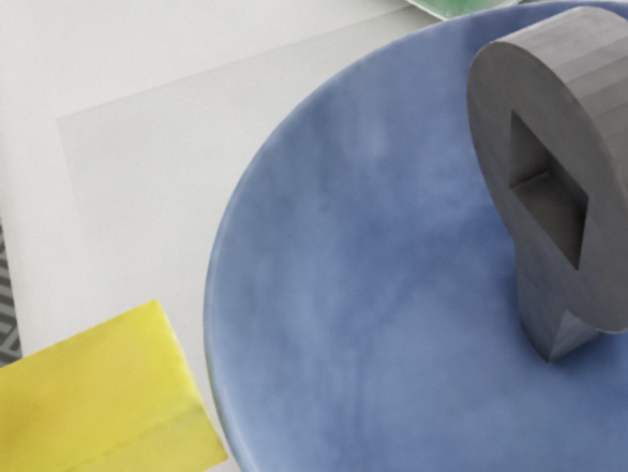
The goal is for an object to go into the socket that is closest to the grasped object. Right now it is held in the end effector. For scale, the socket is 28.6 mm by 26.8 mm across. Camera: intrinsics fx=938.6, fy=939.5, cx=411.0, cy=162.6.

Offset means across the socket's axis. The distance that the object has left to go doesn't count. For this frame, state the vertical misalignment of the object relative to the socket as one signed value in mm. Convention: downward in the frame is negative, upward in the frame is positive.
-3.7 mm
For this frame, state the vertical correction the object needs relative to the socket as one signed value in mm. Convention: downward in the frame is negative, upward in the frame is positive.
+3.7 mm
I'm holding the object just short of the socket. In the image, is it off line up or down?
down
